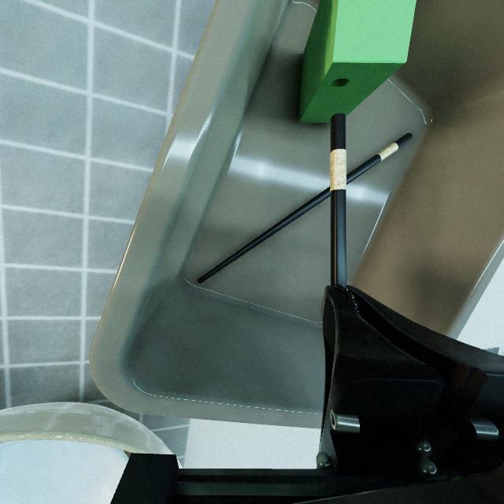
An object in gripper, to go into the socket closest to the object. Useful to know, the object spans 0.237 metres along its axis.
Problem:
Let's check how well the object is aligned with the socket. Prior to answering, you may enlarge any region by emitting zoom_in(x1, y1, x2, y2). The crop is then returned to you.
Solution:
zoom_in(300, 40, 440, 180)
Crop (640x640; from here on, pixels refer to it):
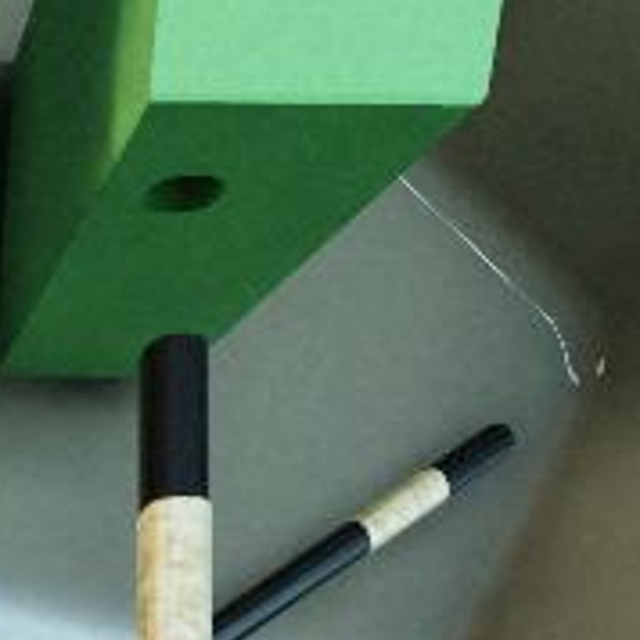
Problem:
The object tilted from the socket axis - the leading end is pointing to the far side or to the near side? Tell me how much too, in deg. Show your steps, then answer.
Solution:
If it were straight, the object would be seen about 73° from end-on
It's seen about 61° from end-on
Its rear end leans 73 - 61 = 12° to the near side, so its leading end points to the far side
Answer: 12° to the far side
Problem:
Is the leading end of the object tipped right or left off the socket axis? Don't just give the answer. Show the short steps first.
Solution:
Leading end at (173, 347)
20 mm back along its center line: (173, 521)
If it were straight, that would be at (154, 533)
The difference has a component of 17.7 px right
At about 9.01 px/mm, that's 17.7 / 9.01 = 2.0 mm
Its rear end leans asin(2.0 / 20) = 6° that way, so its leading end points left
Answer: Left
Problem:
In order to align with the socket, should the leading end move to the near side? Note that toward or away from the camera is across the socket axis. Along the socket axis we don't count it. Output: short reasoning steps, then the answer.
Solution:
Leading end at (173, 347), socket at (182, 195)
Gap along the axis ≈ 17.4 mm
Pushed straight in, it lands at (190, 173)
Its miss has a component of 21.2 px to the near side
Scale that way ≈ 4.3 px/mm
Offset = 21.2 / 4.3 = 4.9 mm
Answer: No
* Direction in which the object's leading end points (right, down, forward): [0.00, -1.00, 0.00]
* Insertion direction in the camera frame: [0.02, -0.97, -0.24]
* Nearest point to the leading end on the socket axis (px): (165, 362)
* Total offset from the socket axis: 5.0 mm
